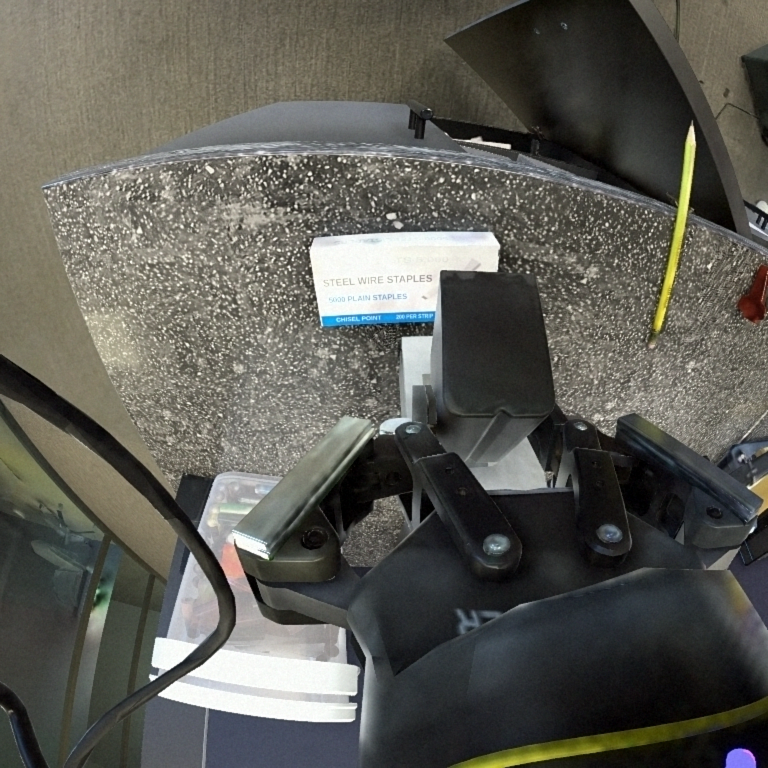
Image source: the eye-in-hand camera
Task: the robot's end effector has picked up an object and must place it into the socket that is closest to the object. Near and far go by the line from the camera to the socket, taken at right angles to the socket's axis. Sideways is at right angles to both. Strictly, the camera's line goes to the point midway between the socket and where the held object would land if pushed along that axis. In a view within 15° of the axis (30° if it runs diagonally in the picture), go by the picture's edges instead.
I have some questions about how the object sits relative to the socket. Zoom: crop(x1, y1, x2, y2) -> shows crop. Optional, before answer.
crop(330, 240, 620, 530)
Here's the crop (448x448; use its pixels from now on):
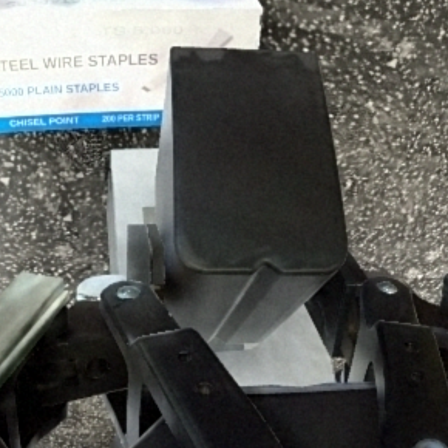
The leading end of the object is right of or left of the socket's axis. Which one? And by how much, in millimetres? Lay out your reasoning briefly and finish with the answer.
Leading end at (213, 257), socket at (201, 274)
Gap along the axis ≈ 19.5 mm
Pushed straight in, it lands at (205, 283)
Its miss has a component of 6.0 px right
Scale that way ≈ 2.76 px/mm
Offset = 6.0 / 2.76 = 2.2 mm
=> 2.2 mm right
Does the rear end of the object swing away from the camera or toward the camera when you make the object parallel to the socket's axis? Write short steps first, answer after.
Leading end at (213, 257)
50 mm back along its center line: (242, 191)
If it were straight, that would be at (239, 167)
The difference has a component of 20.6 px toward the camera
At about 3.07 px/mm, that's 20.6 / 3.07 = 6.7 mm
Its rear end leans asin(6.7 / 50) = 8° that way, so its leading end points away from the camera
=> away
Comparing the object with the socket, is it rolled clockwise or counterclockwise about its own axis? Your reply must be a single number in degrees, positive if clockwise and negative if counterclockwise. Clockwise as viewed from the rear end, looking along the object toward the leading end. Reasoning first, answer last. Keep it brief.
Across its leading end, its midline runs from (155, 256) to (269, 259)
Matched to the socket, that would run from (155, 260) to (269, 255)
So it's rolled about 4° clockwise
=> +4
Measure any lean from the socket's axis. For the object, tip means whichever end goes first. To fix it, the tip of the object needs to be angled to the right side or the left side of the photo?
It needs to be angled to the right side.
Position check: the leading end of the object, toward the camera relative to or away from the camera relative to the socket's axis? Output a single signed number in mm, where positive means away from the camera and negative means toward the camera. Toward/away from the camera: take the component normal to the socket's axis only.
-3.0
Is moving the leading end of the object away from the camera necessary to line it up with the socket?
yes
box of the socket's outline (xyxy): [141, 203, 266, 355]
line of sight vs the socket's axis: 28°
